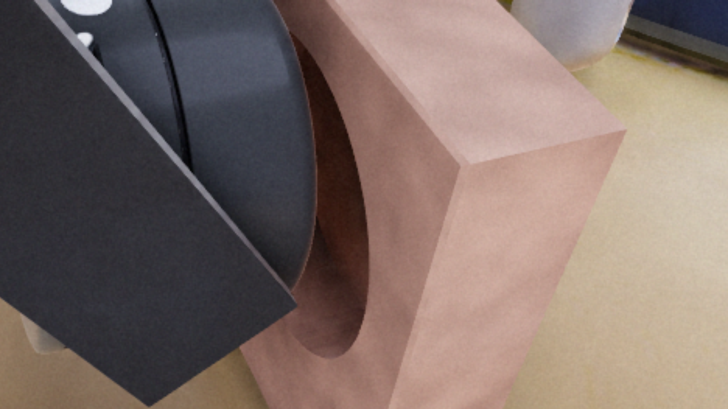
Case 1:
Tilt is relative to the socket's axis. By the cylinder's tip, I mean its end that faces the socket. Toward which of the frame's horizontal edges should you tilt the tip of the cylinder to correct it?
Toward the top edge
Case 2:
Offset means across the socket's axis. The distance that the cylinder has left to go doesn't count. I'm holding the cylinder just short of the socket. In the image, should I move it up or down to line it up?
down
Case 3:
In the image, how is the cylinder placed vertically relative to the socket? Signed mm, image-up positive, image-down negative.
+10.2 mm
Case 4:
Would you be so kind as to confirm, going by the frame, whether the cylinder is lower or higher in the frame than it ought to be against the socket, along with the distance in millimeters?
Higher, 10.2 mm
